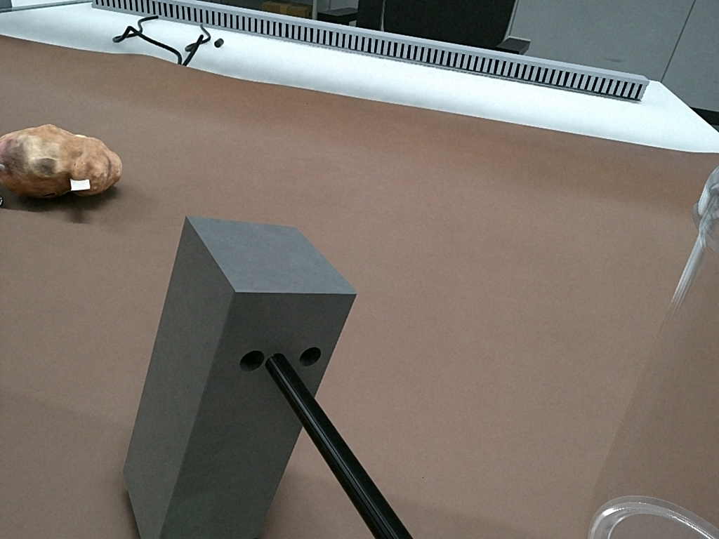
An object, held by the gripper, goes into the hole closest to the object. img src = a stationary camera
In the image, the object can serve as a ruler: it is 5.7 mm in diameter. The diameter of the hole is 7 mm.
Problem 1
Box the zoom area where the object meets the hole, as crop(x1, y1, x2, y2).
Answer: crop(230, 300, 350, 420)
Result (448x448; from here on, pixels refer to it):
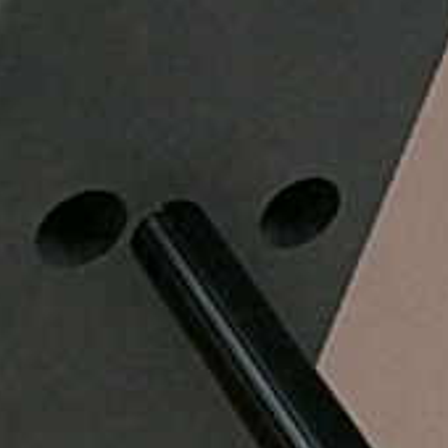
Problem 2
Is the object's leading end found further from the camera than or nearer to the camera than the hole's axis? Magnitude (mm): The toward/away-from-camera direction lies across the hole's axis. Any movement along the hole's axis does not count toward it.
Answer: nearer, 1 mm
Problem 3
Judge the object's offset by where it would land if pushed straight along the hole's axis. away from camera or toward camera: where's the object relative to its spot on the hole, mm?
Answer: toward camera, 1 mm
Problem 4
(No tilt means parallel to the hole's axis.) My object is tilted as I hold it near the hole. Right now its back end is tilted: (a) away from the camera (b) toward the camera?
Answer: b
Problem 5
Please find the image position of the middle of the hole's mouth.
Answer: (82, 229)
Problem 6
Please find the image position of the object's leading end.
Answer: (169, 234)
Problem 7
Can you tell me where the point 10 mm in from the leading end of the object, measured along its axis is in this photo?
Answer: (230, 324)
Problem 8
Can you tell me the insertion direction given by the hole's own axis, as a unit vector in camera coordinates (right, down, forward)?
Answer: [-0.52, -0.51, 0.69]
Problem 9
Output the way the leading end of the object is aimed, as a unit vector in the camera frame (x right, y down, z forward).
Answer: [-0.51, -0.47, 0.72]
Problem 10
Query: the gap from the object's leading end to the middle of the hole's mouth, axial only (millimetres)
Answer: 6 mm
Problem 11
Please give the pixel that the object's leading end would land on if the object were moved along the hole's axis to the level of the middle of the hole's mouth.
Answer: (134, 180)
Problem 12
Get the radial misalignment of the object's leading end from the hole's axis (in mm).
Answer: 5 mm
